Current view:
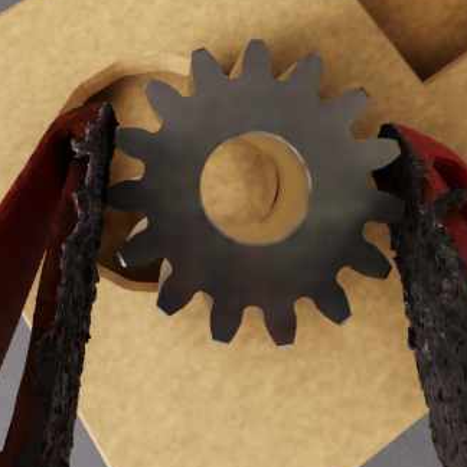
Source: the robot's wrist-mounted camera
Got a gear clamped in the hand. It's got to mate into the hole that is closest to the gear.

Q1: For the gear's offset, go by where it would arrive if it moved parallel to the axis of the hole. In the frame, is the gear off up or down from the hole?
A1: down

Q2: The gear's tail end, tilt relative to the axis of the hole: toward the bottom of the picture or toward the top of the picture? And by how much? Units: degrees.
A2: down, 4.0 degrees

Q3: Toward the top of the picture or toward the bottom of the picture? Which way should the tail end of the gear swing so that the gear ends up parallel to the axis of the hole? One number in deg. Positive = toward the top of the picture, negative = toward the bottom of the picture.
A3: 4.0
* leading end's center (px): (236, 182)
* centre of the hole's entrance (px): (159, 167)
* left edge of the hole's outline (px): (41, 167)
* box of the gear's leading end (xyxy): [119, 68, 354, 306]
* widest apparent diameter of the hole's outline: 239 px
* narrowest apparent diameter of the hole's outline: 233 px
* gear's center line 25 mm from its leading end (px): (254, 187)
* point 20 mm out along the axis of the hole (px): (160, 159)
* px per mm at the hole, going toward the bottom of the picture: 5.3

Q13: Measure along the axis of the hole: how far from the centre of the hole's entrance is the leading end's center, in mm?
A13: Hard to tell from nearly end-on: about 2 to 15 mm. A look from the side would help.
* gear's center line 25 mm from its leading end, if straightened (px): (259, 174)
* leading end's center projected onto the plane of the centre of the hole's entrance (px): (232, 184)
